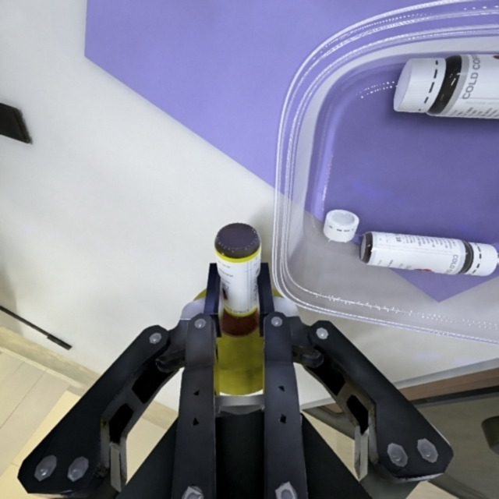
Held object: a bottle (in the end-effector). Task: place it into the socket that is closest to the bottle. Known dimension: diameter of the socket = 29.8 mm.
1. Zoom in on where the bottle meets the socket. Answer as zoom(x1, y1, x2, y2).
zoom(170, 180, 360, 370)
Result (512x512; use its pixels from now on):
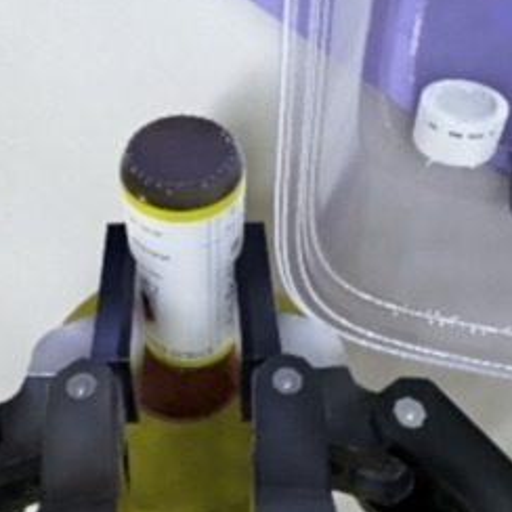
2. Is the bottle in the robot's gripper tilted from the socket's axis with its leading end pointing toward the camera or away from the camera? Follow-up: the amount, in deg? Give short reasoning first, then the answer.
Leading end at [191, 346]
50 mm back along its center line: [185, 220]
If it were straight, that would be at [185, 202]
The difference has a component of 16.6 px toward the camera
At about 3.18 px/mm, that's 16.6 / 3.18 = 5.2 mm
Its back end leans asin(5.2 / 50) = 6° that way, so its leading end points away from the camera
=> 6° away
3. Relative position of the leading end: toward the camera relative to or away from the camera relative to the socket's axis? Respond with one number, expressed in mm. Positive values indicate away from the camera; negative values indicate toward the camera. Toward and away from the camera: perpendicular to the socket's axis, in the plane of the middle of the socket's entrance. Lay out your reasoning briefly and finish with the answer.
Leading end at [191, 346], socket at [183, 367]
Gap along the axis ≈ 5.8 mm
Pushed straight in, it lands at [192, 359]
Its miss has a component of 7.0 px away from the camera
Scale that way ≈ 3.17 px/mm
Offset = 7.0 / 3.17 = 2.2 mm
=> 2.2
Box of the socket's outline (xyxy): [127, 322, 240, 418]
